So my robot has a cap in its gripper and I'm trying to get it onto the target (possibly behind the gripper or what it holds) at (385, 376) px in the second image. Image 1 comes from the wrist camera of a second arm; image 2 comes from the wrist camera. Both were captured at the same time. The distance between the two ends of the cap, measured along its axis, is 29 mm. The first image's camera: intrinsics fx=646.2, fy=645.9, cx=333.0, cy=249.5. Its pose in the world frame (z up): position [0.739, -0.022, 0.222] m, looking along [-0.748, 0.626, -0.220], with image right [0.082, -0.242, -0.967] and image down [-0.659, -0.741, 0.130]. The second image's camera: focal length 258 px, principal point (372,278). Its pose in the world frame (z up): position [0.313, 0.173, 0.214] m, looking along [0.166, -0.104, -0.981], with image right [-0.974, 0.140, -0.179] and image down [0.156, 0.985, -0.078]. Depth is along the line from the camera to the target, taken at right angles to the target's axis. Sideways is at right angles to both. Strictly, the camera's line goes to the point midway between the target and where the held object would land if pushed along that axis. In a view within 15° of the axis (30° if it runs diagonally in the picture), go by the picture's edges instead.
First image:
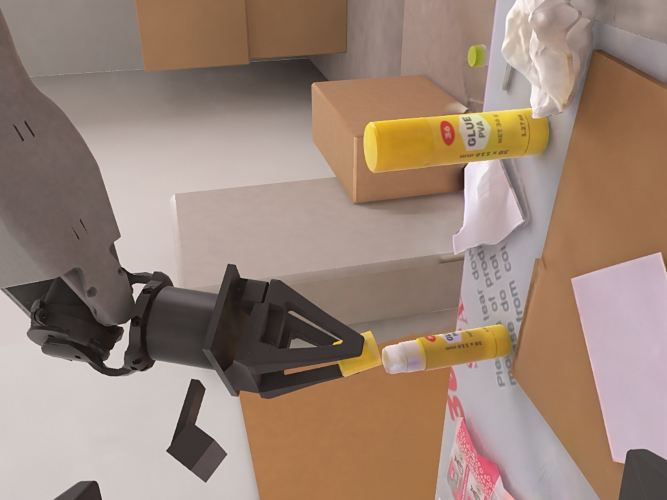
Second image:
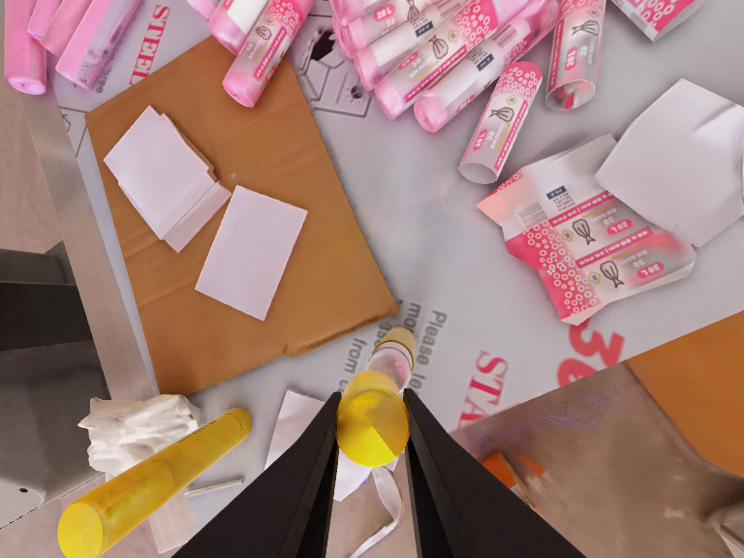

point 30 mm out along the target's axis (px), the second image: (374,402)
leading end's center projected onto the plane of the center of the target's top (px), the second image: (373,396)
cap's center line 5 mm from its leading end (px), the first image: (369,349)
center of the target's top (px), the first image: (384,361)
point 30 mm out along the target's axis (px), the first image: (344,367)
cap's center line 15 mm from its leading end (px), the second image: (371,412)

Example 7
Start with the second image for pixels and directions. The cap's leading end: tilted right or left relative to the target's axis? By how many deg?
7.9 deg left

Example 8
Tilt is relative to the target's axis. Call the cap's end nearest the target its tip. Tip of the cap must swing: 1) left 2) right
2

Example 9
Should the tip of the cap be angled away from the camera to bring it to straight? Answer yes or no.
no

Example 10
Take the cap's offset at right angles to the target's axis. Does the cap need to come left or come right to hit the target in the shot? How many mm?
Right, 1 mm

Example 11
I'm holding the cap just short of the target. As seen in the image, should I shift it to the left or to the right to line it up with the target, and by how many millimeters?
To the right, 1 mm

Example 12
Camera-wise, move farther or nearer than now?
Nearer

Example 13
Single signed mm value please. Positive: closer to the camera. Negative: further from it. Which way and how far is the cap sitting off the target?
-11
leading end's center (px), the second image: (371,400)
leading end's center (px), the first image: (375,347)
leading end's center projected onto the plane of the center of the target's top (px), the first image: (382,346)
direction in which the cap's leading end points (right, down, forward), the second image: [-0.01, 0.16, 0.99]
